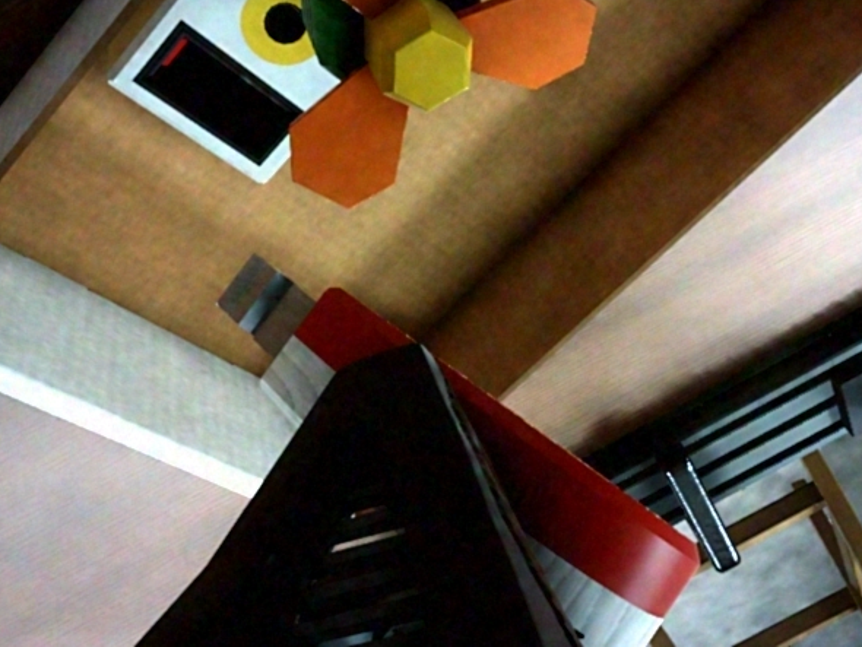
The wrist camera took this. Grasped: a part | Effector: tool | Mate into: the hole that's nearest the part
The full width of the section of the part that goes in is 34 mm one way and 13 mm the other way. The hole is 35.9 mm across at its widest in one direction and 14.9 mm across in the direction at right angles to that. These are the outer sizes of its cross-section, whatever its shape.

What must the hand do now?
Tilt the part's back end 19.3° left and 10.0° to the far side, pivoting on its leading end. Turn it 4.4° counterclockwise, as seen from its back end. Move the part 6.2 mm left and 13.6 mm to the near side. Then push it straight in.
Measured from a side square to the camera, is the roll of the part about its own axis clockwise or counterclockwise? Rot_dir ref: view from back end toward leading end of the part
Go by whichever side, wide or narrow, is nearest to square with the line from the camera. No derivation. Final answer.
Counterclockwise
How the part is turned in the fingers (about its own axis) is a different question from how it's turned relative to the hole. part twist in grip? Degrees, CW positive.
-11.9°
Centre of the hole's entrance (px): [222, 97]
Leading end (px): [289, 313]
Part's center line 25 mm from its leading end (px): [343, 358]
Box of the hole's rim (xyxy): [142, 29, 297, 158]
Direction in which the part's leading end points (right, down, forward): [-0.57, -0.34, 0.75]
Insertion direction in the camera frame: [-0.27, -0.57, 0.77]
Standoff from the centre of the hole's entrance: 86.2 mm
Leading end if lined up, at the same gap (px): [250, 267]
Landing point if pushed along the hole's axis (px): [252, 138]
